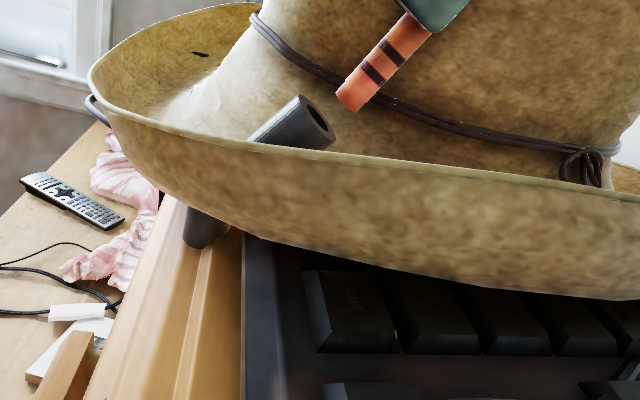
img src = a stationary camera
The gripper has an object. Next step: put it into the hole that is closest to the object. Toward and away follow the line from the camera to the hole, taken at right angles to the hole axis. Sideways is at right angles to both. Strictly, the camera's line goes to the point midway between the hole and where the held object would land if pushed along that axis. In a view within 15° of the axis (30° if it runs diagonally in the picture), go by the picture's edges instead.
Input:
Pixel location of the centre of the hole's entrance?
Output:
(317, 117)
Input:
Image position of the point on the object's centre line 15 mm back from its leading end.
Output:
(385, 59)
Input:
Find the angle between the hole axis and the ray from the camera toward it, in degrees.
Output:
78
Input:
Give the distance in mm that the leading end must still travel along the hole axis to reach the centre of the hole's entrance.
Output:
8.2 mm
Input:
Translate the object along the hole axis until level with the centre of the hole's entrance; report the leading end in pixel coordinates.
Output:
(321, 122)
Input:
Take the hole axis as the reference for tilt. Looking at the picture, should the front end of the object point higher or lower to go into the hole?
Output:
higher
